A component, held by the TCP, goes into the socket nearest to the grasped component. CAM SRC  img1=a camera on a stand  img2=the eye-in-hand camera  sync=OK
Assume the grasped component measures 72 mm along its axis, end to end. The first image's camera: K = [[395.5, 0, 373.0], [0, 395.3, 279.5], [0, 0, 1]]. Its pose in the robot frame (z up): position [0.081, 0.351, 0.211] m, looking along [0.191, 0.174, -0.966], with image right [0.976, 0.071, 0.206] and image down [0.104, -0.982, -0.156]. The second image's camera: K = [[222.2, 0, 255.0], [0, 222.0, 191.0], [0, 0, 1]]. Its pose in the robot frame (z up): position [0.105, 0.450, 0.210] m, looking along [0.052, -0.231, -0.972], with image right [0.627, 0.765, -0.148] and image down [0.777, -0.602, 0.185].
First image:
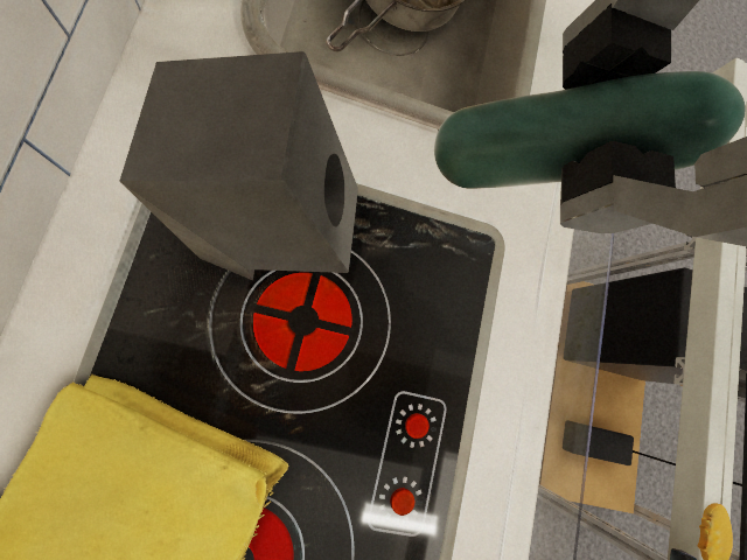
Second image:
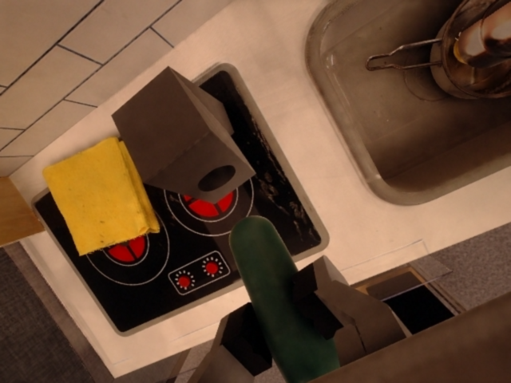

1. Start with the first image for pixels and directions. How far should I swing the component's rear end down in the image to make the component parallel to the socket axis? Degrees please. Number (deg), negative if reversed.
5
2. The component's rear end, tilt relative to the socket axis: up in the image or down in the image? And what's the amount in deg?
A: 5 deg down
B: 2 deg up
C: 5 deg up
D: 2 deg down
C
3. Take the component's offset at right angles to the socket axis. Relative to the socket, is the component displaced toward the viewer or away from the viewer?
Toward the viewer
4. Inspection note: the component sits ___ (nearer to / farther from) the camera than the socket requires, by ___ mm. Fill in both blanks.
Nearer to, 10 mm
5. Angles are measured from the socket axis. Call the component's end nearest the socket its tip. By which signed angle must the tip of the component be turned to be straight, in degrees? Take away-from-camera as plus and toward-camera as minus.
-13°
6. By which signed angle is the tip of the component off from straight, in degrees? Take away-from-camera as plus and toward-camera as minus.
+13°
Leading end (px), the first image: (435, 152)
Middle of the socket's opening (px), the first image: (335, 189)
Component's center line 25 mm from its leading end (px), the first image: (523, 141)
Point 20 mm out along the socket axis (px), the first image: (391, 189)
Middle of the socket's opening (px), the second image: (217, 178)
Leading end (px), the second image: (244, 220)
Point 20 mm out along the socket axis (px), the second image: (233, 205)
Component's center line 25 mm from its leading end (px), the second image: (266, 266)
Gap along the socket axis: 35 mm
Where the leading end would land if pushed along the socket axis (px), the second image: (212, 167)
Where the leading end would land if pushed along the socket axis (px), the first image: (325, 154)
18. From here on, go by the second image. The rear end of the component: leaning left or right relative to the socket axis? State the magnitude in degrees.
6 deg left
